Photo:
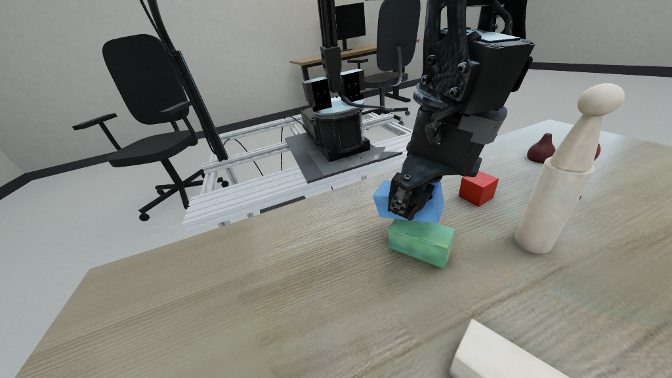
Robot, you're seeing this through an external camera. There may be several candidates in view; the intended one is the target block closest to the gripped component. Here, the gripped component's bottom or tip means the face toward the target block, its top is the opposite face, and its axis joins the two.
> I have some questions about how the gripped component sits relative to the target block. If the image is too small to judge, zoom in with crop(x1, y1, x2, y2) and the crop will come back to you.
crop(330, 160, 470, 300)
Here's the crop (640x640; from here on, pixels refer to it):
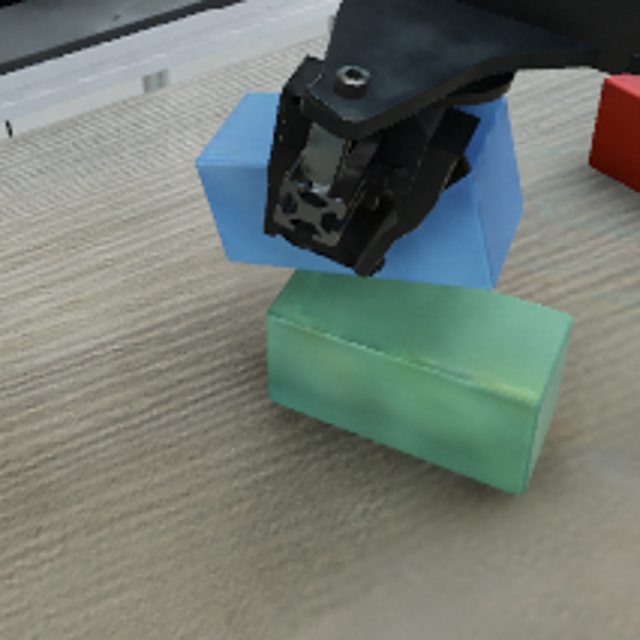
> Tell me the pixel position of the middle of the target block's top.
[415, 312]
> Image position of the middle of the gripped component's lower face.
[371, 236]
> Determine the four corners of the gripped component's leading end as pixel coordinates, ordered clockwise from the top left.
[275, 188], [528, 207], [491, 297], [226, 262]
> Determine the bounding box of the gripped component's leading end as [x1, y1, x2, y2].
[226, 188, 528, 297]
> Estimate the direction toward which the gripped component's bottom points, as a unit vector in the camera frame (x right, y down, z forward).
[0.35, 0.82, 0.46]
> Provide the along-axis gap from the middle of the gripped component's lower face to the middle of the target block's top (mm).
14.0
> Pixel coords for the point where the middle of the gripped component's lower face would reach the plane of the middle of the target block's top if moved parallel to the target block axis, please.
[368, 283]
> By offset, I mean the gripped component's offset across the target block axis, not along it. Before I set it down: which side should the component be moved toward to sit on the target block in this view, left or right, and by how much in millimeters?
Right, 10.1 millimeters
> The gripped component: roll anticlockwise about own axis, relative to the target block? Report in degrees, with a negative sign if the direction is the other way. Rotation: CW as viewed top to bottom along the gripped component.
1
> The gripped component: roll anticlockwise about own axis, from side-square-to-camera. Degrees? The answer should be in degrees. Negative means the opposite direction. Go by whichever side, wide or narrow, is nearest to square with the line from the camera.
-28
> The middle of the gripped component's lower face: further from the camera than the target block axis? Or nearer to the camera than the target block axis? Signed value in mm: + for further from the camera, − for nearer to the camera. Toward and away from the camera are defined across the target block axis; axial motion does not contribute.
7.7
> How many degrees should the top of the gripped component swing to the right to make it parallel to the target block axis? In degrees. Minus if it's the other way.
13
